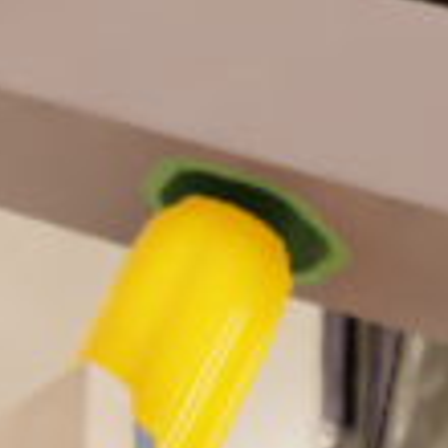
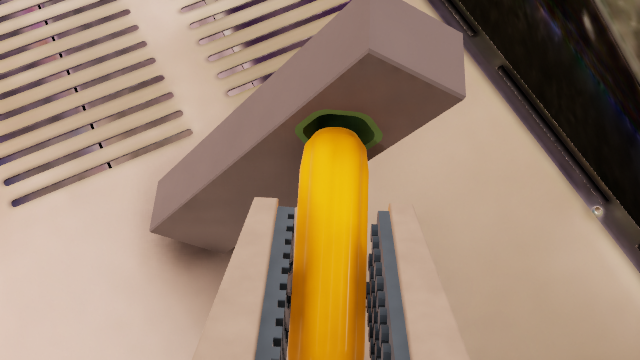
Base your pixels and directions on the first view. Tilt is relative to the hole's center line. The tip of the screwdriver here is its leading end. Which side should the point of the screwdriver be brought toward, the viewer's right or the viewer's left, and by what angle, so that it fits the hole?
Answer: The viewer's left, 2°

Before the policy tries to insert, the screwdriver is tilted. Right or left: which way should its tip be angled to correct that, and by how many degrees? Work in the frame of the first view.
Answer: Left, 2 degrees

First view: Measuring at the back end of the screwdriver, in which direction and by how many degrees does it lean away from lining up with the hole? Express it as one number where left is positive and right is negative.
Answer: +2°

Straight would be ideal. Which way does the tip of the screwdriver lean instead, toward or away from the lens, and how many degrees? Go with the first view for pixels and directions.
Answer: Toward the lens, 3°

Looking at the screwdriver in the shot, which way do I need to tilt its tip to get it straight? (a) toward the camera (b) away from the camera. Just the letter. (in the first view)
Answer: b

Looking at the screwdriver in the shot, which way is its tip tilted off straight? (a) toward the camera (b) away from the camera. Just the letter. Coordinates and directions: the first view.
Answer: a
